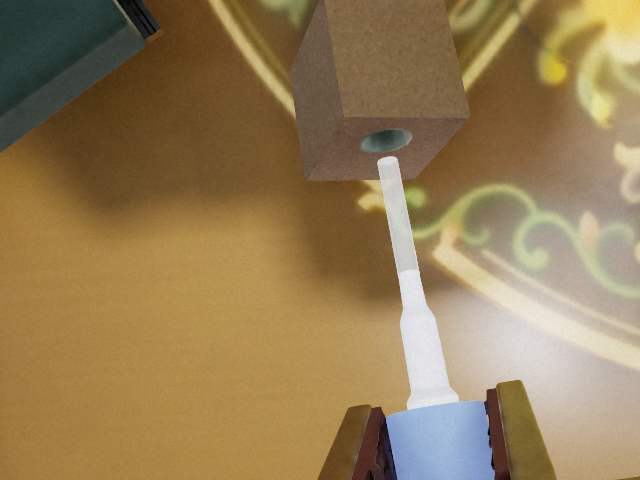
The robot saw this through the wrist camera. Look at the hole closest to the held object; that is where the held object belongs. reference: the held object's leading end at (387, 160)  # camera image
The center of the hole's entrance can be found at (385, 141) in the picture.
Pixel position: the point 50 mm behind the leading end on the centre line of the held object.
(427, 375)

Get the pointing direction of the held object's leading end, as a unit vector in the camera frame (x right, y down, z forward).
[-0.14, -0.94, 0.31]

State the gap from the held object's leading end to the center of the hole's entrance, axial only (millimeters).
2.9 mm

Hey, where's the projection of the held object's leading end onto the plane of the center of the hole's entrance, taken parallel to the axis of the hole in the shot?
(385, 149)

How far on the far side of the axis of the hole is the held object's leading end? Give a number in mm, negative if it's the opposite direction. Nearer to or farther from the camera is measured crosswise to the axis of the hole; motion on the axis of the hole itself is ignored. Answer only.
4.7

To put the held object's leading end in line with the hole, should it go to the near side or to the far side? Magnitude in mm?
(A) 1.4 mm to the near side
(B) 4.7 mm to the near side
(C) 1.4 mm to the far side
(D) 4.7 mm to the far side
B

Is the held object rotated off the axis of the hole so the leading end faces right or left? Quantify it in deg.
0°
